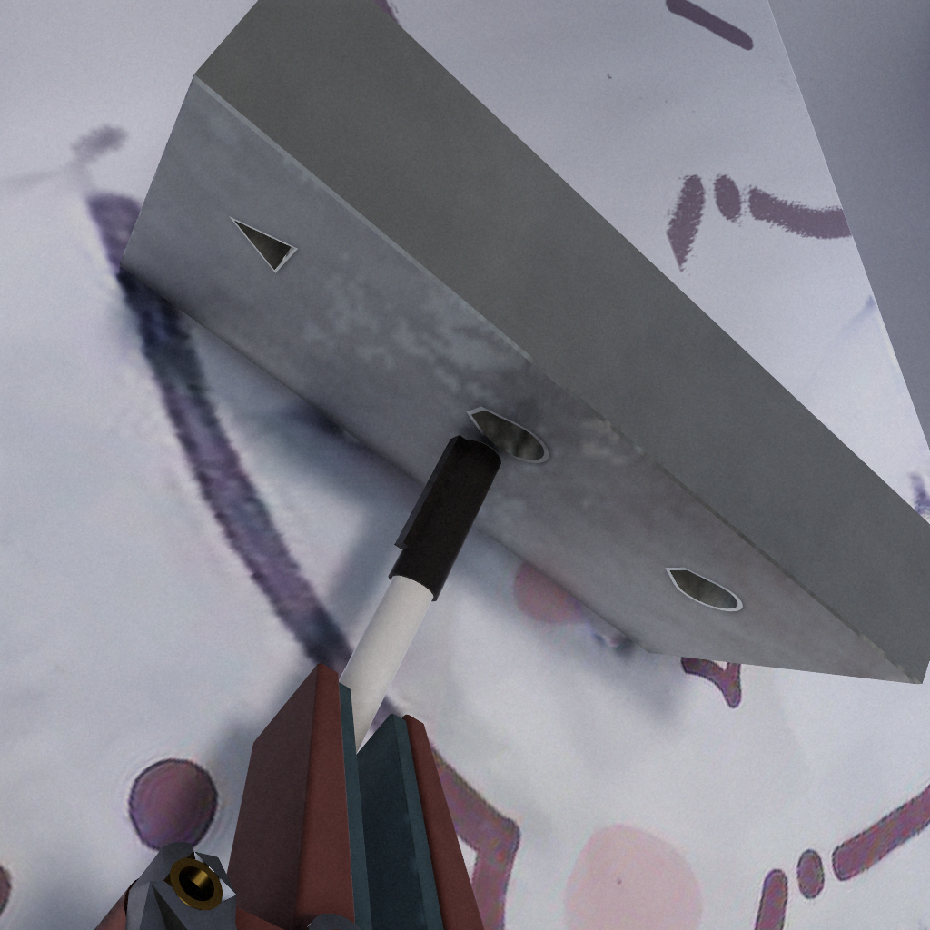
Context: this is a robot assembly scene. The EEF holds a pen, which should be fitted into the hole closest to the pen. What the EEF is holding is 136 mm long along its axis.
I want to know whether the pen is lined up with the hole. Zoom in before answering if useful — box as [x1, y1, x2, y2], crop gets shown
[310, 390, 580, 660]
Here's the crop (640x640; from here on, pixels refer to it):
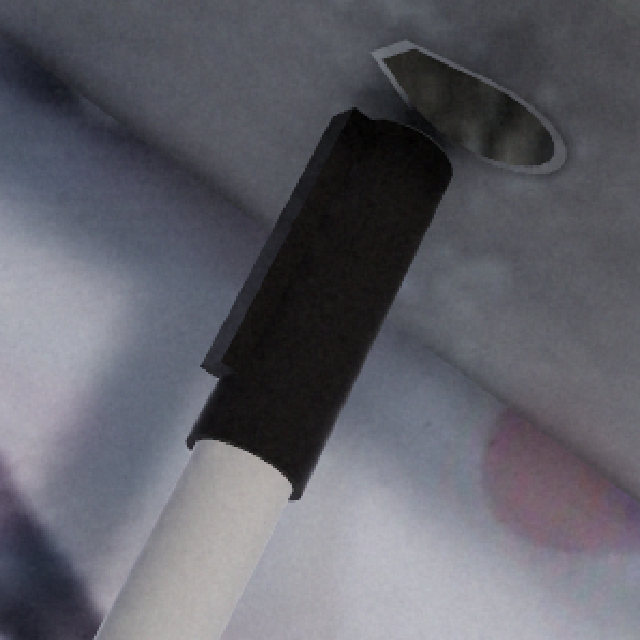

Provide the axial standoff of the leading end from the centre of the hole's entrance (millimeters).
2.0

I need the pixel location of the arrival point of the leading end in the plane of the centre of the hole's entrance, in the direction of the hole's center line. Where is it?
(408,123)

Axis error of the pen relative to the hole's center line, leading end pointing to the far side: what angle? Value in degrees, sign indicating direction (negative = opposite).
5

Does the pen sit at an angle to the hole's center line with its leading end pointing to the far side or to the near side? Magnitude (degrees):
5° to the far side

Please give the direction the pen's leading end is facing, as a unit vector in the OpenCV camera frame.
[0.41, -0.81, 0.43]

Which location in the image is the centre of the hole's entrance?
(469,110)

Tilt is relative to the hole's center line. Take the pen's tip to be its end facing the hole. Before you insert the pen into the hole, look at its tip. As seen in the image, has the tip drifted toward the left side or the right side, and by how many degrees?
The left side, 3 degrees

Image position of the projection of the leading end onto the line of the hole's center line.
(459,128)

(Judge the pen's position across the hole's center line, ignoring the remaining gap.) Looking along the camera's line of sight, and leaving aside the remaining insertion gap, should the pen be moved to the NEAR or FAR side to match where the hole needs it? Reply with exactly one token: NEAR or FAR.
NEAR

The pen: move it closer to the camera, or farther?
Closer

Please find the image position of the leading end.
(398,140)
